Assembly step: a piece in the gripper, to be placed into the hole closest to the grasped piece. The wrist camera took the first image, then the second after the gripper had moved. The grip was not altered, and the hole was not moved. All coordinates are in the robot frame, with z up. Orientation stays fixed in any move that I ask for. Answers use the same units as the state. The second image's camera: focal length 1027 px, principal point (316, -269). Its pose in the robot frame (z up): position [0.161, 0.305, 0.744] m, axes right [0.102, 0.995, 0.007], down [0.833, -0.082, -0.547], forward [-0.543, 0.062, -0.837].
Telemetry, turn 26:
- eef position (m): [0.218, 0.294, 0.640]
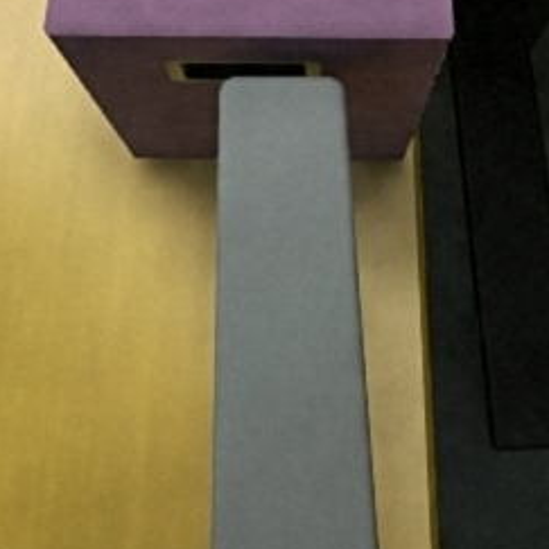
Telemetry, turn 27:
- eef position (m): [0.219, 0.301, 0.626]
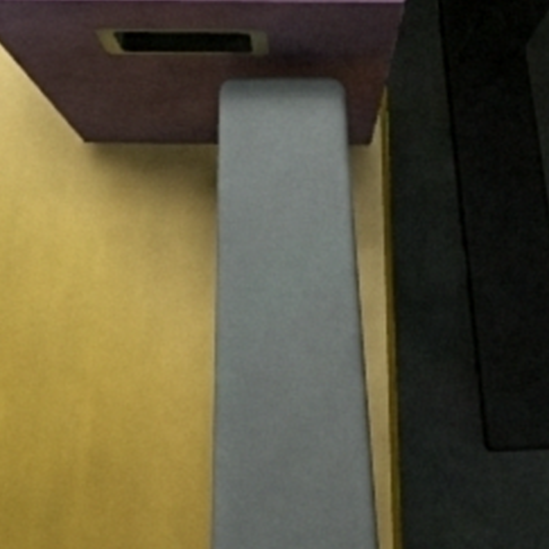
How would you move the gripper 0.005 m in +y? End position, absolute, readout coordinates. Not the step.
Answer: [0.219, 0.306, 0.626]
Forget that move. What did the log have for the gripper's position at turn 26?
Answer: [0.218, 0.294, 0.640]
